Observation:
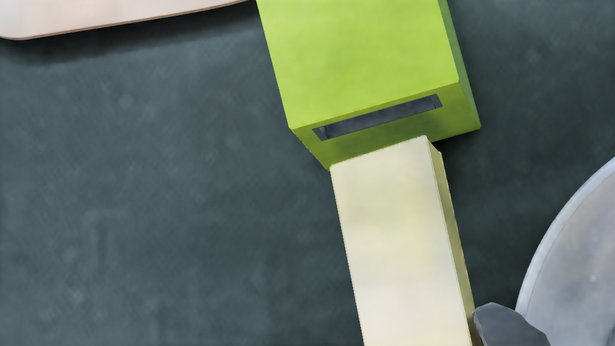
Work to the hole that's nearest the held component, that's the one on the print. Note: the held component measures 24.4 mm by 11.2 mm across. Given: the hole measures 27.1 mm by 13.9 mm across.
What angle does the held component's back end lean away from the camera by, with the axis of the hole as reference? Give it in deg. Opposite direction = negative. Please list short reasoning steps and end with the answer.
If it were straight, the held component would be seen about 78° from end-on
It's seen about 65° from end-on
Its back end leans 78 - 65 = 13° nearer to the camera, so its leading end points further from the camera
Final answer: -13
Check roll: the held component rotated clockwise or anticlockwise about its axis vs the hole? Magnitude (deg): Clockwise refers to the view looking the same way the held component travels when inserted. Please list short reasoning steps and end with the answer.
Across its leading end, its midline runs from (337, 173) to (433, 142)
Matched to the hole, that would run from (334, 170) to (435, 145)
So it's rolled about 9° anticlockwise
Final answer: Anticlockwise, 9°
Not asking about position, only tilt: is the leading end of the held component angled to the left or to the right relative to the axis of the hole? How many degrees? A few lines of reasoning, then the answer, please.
Leading end at (385, 158)
30 mm back along its center line: (409, 274)
If it were straight, that would be at (417, 280)
The difference has a component of 6.4 px to the left
At about 4.34 px/mm, that's 6.4 / 4.34 = 1.5 mm
Its back end leans asin(1.5 / 30) = 3° that way, so its leading end points to the right
Final answer: Right, 3°
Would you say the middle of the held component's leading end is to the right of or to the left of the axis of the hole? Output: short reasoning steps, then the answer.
Leading end at (385, 158), hole at (378, 117)
Gap along the axis ≈ 10.6 mm
Pushed straight in, it lands at (373, 115)
Its miss has a component of 3.7 px to the left
Scale that way ≈ 4.24 px/mm
Offset = 3.7 / 4.24 = 0.9 mm
Final answer: Left
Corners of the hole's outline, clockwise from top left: (318, 127), (429, 96), (436, 107), (327, 138)
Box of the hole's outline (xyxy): [318, 96, 436, 138]
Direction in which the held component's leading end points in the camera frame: [-0.17, -0.89, 0.42]
